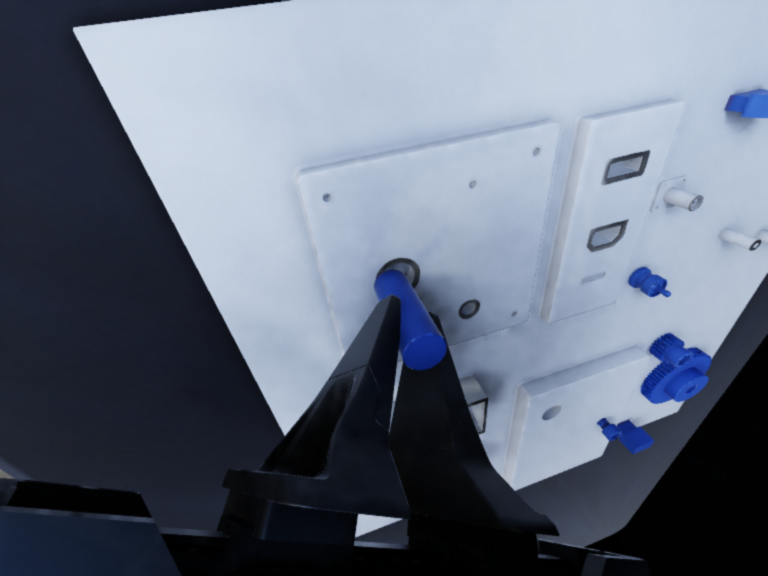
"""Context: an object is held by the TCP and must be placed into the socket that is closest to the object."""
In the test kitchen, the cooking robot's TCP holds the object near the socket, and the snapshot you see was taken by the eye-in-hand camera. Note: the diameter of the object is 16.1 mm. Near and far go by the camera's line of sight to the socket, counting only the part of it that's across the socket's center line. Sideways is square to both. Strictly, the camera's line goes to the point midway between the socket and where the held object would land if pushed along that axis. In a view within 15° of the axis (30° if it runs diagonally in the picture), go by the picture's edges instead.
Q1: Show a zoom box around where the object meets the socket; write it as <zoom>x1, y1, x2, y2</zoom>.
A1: <zoom>320, 210, 490, 380</zoom>
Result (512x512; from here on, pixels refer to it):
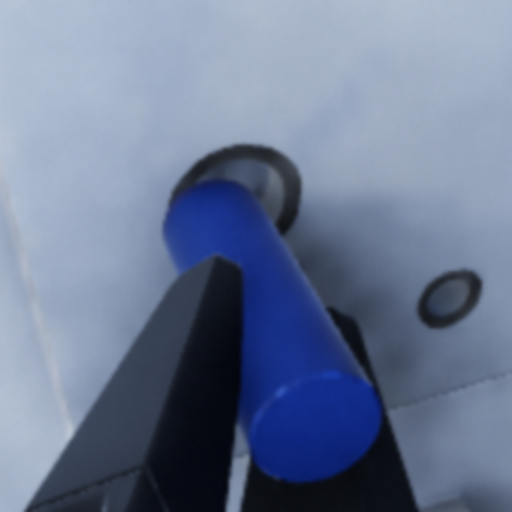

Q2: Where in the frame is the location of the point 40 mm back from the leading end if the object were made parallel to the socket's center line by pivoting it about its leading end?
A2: (309, 396)

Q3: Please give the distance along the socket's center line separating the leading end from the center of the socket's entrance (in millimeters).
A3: 1.4 mm

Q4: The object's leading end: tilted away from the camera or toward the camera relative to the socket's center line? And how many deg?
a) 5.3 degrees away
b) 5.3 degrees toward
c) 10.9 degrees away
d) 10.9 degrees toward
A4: a

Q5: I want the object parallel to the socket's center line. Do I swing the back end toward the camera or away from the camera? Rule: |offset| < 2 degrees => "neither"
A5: Away

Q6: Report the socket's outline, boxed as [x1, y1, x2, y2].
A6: [181, 159, 286, 253]

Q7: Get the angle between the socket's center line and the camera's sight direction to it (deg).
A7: 37.3 degrees

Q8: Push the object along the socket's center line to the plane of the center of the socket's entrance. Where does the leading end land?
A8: (209, 219)

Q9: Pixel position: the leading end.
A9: (212, 224)

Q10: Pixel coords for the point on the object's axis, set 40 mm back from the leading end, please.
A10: (291, 381)

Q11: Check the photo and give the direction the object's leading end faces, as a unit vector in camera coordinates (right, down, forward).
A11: [-0.22, -0.49, 0.85]

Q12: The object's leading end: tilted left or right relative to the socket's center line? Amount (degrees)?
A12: Right, 1.2 degrees

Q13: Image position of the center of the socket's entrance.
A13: (234, 207)

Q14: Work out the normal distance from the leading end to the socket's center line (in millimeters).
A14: 4.3 mm
